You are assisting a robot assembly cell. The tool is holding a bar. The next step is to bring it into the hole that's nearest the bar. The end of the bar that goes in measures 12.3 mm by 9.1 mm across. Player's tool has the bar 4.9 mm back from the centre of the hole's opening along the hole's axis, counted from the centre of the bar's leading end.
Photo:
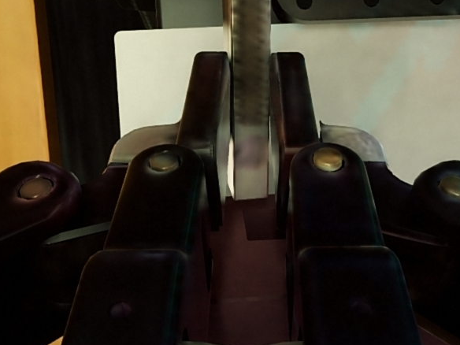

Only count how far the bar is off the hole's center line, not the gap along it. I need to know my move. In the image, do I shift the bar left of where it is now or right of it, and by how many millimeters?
Right of it, 5.4 mm

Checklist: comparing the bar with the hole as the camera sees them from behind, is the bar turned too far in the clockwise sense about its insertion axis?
No

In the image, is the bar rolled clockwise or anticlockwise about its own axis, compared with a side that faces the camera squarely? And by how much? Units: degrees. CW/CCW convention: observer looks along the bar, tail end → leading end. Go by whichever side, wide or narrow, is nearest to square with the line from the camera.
10.1° anticlockwise

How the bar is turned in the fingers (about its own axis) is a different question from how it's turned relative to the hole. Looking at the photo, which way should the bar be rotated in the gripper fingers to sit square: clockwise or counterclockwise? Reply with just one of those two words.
clockwise

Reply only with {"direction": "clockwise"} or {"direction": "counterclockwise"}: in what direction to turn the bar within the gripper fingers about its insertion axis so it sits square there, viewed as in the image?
{"direction": "clockwise"}

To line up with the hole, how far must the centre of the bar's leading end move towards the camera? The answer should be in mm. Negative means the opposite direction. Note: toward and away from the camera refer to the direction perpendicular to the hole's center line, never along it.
8.4

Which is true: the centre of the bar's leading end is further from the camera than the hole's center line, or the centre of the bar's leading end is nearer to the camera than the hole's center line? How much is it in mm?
8.4 mm further

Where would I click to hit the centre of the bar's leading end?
[247, 191]

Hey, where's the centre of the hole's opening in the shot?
[268, 223]

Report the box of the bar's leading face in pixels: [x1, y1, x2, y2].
[227, 180, 268, 202]

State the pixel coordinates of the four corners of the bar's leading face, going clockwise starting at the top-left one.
[227, 183], [259, 180], [268, 199], [233, 202]

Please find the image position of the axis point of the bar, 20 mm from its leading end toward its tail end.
[246, 120]

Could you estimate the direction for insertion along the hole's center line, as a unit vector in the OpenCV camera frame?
[0.00, 0.90, 0.44]

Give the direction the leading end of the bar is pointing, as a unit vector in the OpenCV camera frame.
[0.00, 0.90, 0.44]

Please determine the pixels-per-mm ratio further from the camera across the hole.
2.0

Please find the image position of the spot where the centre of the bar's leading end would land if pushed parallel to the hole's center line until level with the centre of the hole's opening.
[247, 207]

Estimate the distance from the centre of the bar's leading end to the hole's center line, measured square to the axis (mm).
10.0
